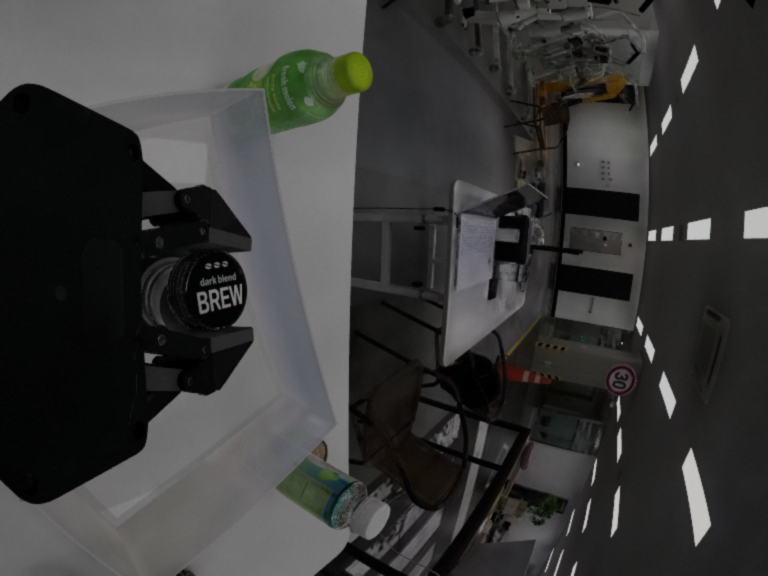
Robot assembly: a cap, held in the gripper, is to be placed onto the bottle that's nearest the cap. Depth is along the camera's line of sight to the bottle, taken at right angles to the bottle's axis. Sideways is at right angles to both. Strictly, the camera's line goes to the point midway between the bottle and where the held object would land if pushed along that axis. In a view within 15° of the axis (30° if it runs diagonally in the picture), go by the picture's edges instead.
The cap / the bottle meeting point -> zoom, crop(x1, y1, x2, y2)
crop(110, 180, 260, 330)
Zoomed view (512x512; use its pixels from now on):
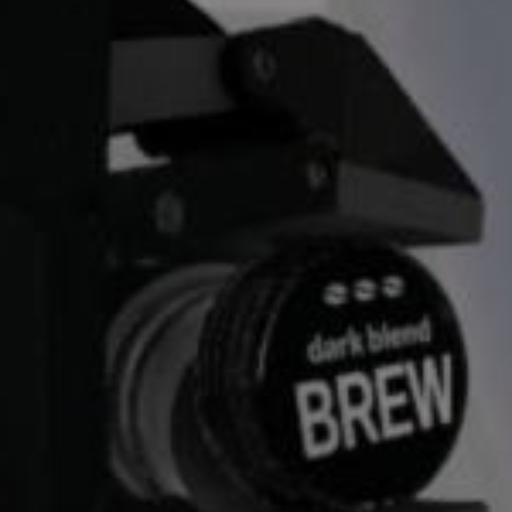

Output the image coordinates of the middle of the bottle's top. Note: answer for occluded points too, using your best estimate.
[271, 423]

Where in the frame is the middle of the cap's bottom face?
[302, 377]

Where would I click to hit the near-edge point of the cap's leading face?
[195, 328]

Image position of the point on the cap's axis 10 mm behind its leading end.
[339, 376]

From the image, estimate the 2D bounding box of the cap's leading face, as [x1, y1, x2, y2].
[188, 245, 403, 510]

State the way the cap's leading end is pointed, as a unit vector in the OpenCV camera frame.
[-0.89, 0.02, 0.46]

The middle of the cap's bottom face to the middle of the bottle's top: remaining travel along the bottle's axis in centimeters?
0.72 cm

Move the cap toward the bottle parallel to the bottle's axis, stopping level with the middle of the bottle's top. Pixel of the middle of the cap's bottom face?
[282, 370]

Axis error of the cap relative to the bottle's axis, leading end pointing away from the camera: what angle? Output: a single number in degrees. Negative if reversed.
-3

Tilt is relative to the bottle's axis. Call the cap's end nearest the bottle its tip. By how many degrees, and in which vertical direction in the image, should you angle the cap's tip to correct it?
11° up

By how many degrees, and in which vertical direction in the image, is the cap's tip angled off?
11° down

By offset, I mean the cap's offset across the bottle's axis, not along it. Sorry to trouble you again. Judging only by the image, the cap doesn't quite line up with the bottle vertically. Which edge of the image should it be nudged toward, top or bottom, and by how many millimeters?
Bottom, 8.0 mm
